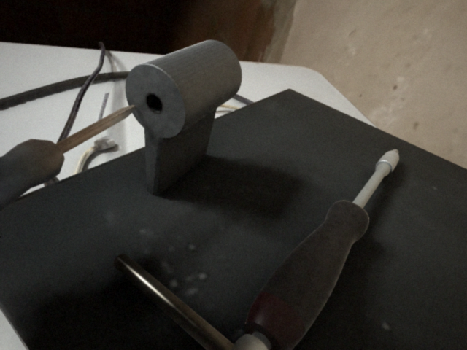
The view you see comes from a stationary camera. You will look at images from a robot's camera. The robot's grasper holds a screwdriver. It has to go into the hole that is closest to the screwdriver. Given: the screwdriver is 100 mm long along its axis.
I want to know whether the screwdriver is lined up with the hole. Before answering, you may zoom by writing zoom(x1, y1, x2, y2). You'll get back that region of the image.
zoom(70, 50, 190, 170)
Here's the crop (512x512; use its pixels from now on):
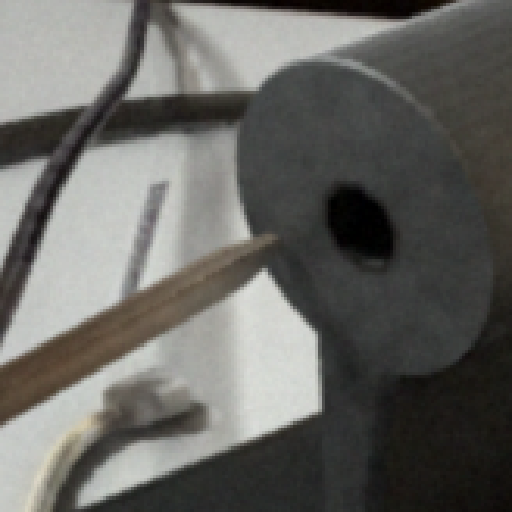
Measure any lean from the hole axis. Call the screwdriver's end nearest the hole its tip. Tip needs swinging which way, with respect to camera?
Away from the camera.
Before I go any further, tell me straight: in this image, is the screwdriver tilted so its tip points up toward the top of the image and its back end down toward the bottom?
Yes
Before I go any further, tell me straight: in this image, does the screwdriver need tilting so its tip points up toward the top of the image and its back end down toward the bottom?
No
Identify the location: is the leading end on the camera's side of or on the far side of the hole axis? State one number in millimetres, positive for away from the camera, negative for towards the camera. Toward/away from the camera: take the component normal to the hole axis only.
10.7
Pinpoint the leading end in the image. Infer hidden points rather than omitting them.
(279, 241)
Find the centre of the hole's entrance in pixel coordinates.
(360, 227)
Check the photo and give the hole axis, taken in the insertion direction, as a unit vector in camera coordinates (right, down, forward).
[0.47, -0.51, 0.72]
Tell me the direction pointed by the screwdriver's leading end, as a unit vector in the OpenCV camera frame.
[0.53, -0.56, 0.64]
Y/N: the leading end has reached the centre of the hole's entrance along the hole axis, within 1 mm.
Yes
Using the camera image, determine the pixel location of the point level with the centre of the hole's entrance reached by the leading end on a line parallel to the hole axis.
(280, 240)
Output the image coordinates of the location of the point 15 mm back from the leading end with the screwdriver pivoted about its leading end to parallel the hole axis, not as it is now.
(158, 300)
